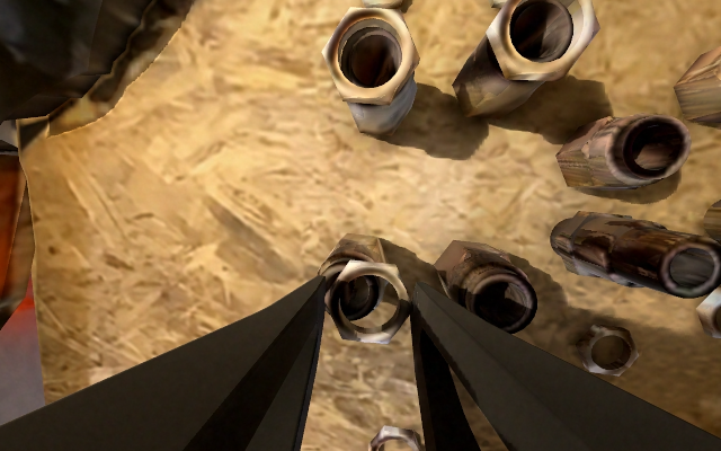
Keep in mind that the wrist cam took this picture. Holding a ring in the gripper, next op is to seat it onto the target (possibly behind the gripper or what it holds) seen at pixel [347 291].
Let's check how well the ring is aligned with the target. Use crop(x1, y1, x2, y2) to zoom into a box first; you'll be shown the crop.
crop(280, 190, 490, 400)
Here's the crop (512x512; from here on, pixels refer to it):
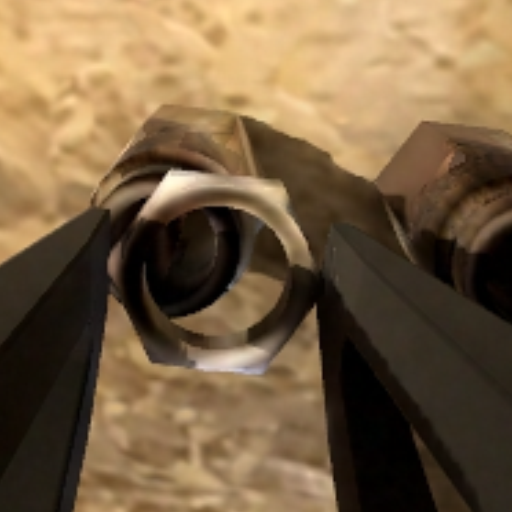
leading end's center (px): [215, 267]
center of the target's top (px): [163, 246]
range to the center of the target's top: 9.6 cm
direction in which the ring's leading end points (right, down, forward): [0.00, -0.10, 0.99]
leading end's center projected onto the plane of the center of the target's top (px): [217, 259]
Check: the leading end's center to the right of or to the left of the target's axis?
right
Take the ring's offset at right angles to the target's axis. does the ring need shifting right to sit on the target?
no
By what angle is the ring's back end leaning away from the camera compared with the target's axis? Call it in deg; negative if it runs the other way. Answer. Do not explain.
-2
